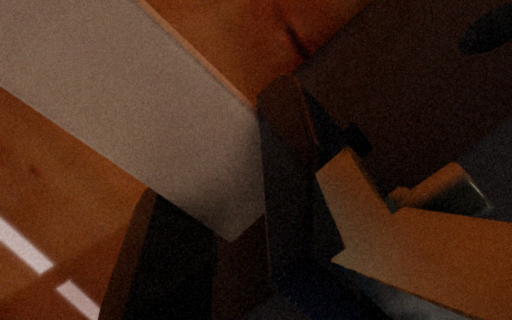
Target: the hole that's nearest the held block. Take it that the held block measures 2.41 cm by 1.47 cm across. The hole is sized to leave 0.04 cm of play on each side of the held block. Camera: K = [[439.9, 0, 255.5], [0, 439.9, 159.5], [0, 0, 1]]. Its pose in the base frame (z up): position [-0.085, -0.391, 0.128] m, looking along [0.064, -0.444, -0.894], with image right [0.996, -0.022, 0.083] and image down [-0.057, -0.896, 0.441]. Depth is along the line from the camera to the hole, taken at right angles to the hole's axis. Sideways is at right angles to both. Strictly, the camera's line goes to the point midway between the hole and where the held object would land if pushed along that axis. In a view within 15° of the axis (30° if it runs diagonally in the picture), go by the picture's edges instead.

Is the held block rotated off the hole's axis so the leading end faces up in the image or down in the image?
Up

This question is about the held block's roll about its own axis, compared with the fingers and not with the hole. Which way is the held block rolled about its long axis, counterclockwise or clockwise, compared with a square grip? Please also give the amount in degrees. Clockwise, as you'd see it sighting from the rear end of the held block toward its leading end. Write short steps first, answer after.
Across its leading end, its midline runs from (224, 224) to (300, 153)
Square in the fingers, that would run from (223, 221) to (302, 156)
So it's rolled about 6° counterclockwise
Answer: 6 deg counterclockwise

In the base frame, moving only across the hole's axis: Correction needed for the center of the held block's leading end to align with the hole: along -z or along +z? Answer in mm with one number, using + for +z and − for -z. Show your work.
Move down in the image ≈ -12.9 mm, along [-0.73, -0.64, 0.24]
Move farther from the camera ≈ 0.6 mm, along [-0.18, -0.16, -0.97]
z: -12.9 × 0.24 + 0.6 × -0.97 = -3.7 mm
Answer: -3.7

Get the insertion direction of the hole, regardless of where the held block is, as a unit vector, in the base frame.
[0.66, -0.75, 0.00]

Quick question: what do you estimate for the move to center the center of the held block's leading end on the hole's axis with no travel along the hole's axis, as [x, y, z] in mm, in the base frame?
[9.3, 8.2, -3.6]

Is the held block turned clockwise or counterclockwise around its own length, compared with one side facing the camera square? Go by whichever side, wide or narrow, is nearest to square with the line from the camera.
Clockwise

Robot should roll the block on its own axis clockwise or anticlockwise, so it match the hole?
clockwise

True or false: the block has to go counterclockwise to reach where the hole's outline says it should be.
False.

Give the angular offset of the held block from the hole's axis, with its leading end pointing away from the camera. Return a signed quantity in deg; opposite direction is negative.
9

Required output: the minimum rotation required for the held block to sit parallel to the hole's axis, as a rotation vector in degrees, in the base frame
[-7, -6, 0]

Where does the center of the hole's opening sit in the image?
(321, 168)

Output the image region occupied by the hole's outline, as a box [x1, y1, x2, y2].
[277, 121, 374, 219]

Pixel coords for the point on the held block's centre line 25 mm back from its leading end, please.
(180, 123)

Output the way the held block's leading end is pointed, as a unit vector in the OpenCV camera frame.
[0.65, 0.56, 0.52]

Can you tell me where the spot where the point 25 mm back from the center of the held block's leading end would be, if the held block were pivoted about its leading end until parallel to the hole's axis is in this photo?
(180, 115)

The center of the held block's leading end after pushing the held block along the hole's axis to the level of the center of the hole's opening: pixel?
(283, 209)
